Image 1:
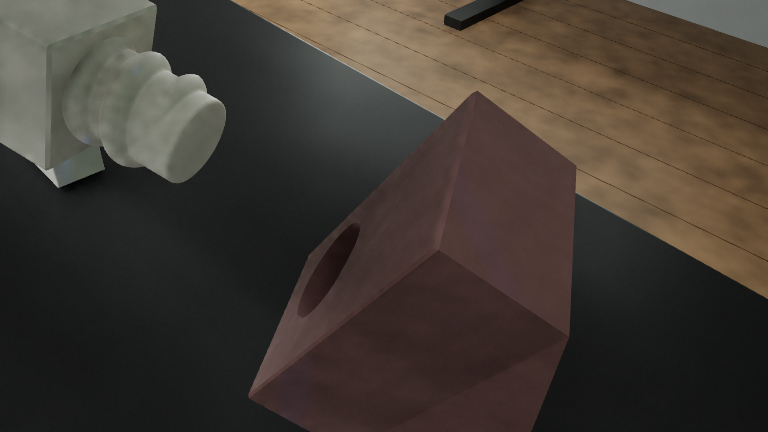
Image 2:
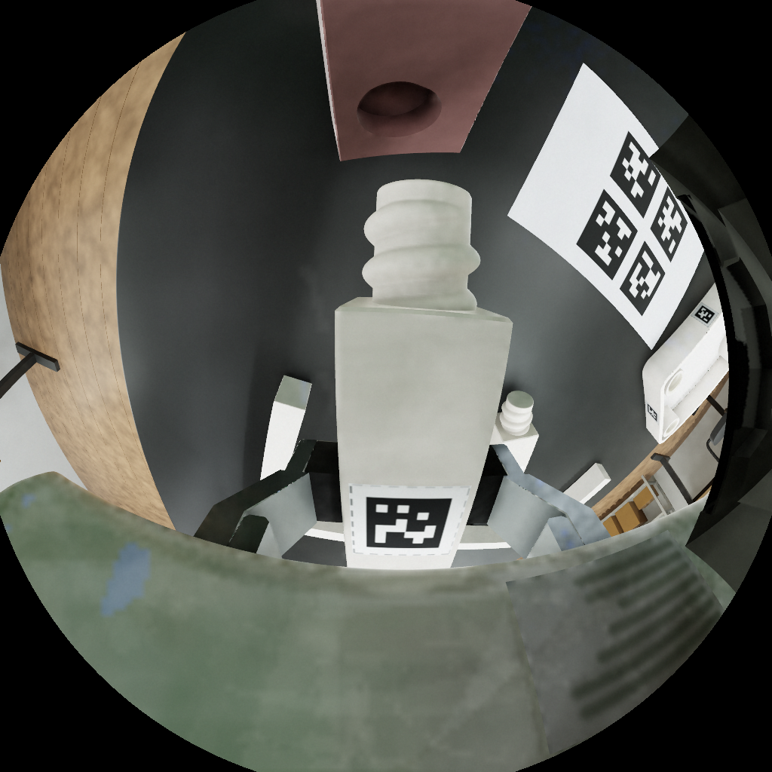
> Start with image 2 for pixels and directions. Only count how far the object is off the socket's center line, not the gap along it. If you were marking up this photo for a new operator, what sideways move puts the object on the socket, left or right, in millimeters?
Right, 1 mm
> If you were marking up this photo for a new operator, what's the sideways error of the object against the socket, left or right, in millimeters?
Left, 1 mm
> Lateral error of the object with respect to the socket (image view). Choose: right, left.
Left
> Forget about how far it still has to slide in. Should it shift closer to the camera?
No
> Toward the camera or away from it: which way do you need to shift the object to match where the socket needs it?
Away
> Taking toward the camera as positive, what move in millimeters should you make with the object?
-9 mm
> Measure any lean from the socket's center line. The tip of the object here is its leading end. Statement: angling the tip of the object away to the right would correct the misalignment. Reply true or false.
false
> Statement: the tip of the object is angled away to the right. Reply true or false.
true
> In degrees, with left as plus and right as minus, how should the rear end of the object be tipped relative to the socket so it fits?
-17°
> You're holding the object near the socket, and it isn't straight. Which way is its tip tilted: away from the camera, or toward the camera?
toward
